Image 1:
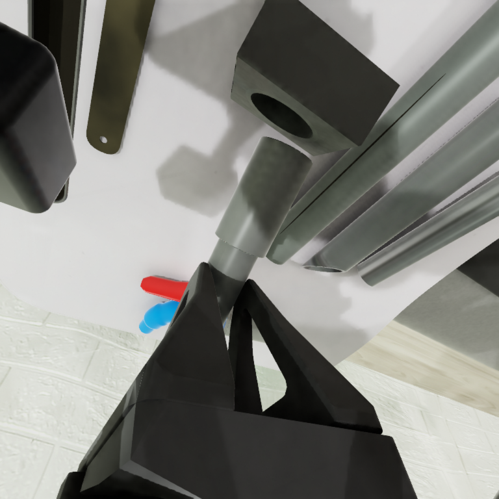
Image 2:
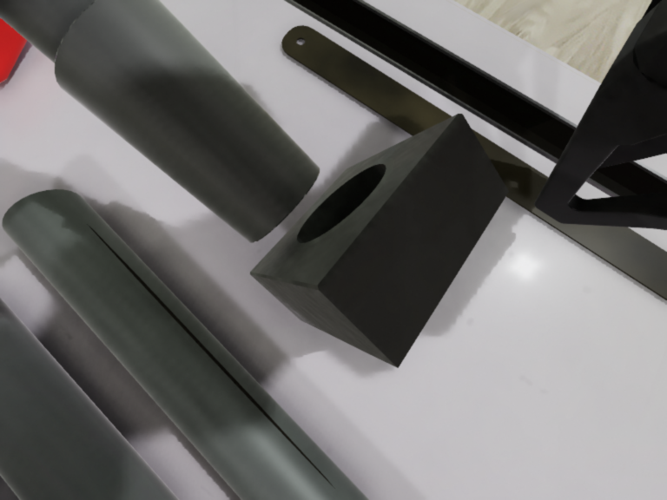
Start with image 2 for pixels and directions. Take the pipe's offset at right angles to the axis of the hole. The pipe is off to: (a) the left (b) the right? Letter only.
a

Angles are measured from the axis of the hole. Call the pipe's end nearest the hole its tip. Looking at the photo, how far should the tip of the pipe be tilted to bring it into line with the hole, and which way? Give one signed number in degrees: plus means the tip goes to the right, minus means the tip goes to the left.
-4°

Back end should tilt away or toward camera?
away

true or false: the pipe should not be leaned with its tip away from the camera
true

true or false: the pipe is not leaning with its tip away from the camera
false
